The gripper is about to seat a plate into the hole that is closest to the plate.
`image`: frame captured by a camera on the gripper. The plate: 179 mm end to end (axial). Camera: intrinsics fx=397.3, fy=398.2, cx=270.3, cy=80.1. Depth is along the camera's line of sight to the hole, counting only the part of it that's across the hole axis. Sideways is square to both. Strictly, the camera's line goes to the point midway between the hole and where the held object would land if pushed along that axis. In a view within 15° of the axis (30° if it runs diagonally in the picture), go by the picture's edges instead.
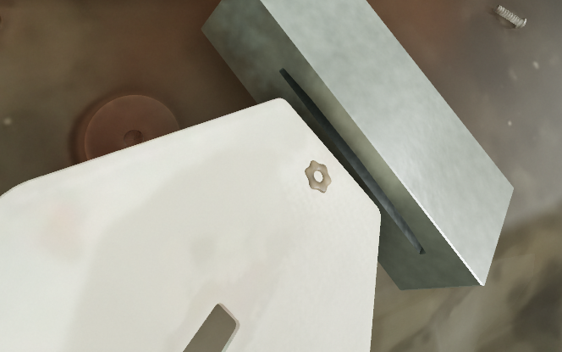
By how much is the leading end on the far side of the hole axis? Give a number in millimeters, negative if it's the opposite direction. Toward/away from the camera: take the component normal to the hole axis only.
-2

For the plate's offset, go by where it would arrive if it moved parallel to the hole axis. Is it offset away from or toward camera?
Toward

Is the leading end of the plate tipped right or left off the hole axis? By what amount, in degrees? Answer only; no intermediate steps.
Left, 7°

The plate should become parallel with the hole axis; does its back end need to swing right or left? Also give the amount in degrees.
Left, 7°
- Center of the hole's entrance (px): x=353, y=159
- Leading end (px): x=329, y=150
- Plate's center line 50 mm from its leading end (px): x=212, y=334
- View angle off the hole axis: 47°
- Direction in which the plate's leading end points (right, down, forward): [0.50, -0.49, 0.71]
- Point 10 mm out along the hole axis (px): x=334, y=182
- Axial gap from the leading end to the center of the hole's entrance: 5 mm
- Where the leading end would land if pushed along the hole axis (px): x=339, y=140
